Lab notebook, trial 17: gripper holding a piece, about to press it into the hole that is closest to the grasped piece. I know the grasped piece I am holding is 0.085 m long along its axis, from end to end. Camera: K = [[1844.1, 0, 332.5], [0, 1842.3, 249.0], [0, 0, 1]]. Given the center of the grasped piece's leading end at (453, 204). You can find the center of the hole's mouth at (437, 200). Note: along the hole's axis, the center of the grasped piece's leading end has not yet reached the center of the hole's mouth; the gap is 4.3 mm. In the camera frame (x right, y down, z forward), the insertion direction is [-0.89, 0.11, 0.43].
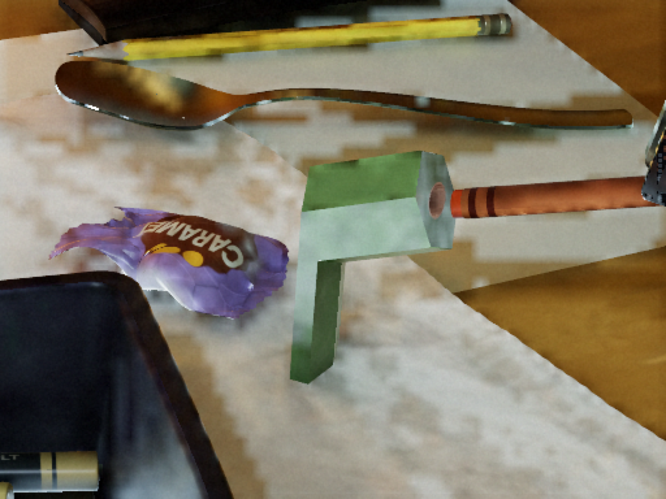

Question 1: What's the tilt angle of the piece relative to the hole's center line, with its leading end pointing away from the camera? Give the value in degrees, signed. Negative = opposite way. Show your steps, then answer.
If it were straight, the piece would be seen about 68° from end-on
It's seen about 80° from end-on
Its back end leans 80 - 68 = 12° further from the camera, so its leading end points nearer to the camera
=> -12
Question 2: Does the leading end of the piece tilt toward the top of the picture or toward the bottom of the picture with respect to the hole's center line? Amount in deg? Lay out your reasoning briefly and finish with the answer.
Leading end at (453, 204)
30 mm back along its center line: (564, 196)
If it were straight, that would be at (558, 190)
The difference has a component of 6.7 px toward the bottom of the picture
At about 3.78 px/mm, that's 6.7 / 3.78 = 1.8 mm
Its back end leans asin(1.8 / 30) = 3° that way, so its leading end points toward the top of the picture
=> up, 3°
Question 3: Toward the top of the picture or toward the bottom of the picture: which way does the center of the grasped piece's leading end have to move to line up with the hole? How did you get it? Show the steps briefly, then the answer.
Leading end at (453, 204), hole at (437, 200)
Gap along the axis ≈ 4.3 mm
Pushed straight in, it lands at (438, 206)
Its miss has a component of 6.0 px toward the bottom of the picture
Scale that way ≈ 3.69 px/mm
Offset = 6.0 / 3.69 = 1.6 mm
=> up
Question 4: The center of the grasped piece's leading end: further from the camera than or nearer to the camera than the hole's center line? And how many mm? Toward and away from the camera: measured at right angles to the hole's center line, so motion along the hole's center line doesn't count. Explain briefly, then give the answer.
Leading end at (453, 204), hole at (437, 200)
Gap along the axis ≈ 4.3 mm
Pushed straight in, it lands at (438, 206)
Its miss has a component of 0.4 px further from the camera
Scale that way ≈ 1.4 px/mm
Offset = 0.4 / 1.4 = 0.3 mm
=> further, 0.3 mm
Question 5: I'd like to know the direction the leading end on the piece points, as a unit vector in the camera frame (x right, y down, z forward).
[-0.97, 0.06, 0.24]
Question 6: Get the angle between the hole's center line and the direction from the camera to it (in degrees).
68°
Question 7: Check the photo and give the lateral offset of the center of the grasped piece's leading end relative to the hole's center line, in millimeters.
1.7 mm
